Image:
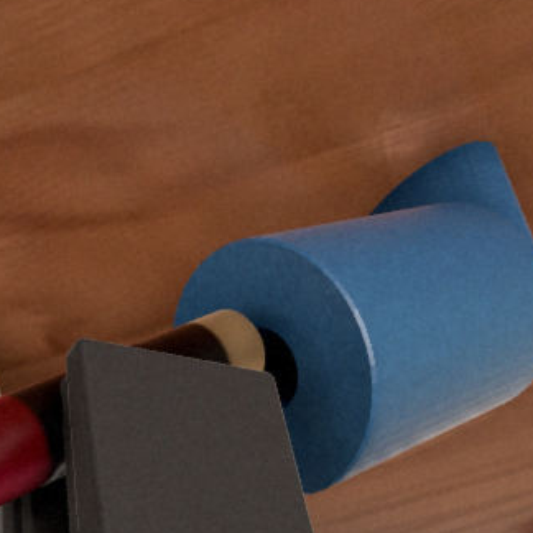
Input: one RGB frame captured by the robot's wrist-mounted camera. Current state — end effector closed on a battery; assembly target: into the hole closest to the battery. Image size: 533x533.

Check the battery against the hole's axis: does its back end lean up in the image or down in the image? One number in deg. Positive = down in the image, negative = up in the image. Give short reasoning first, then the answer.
Leading end at x=242, y=344
30 mm back along its center line: x=64, y=422
If it were straight, that would be at x=60, y=397
The difference has a component of 24.9 px down in the image
At about 9.22 px/mm, that's 24.9 / 9.22 = 2.7 mm
Its back end leans asin(2.7 / 30) = 5° that way, so its leading end points up in the image
So: 5

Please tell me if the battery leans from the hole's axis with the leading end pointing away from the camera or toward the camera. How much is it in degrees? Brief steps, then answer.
If it were straight, the battery would be seen about 43° from end-on
It's seen about 45° from end-on
Its back end leans 45 - 43 = 2° away from the camera, so its leading end points toward the camera
So: 2° toward

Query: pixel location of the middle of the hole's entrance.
x=263, y=370

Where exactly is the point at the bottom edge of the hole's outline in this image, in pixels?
x=276, y=411

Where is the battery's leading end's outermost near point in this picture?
x=269, y=336

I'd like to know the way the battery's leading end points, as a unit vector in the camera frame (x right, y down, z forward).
[0.67, -0.29, 0.68]

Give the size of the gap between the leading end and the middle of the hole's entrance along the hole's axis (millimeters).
3.0

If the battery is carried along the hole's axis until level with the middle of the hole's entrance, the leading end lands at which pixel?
x=258, y=340
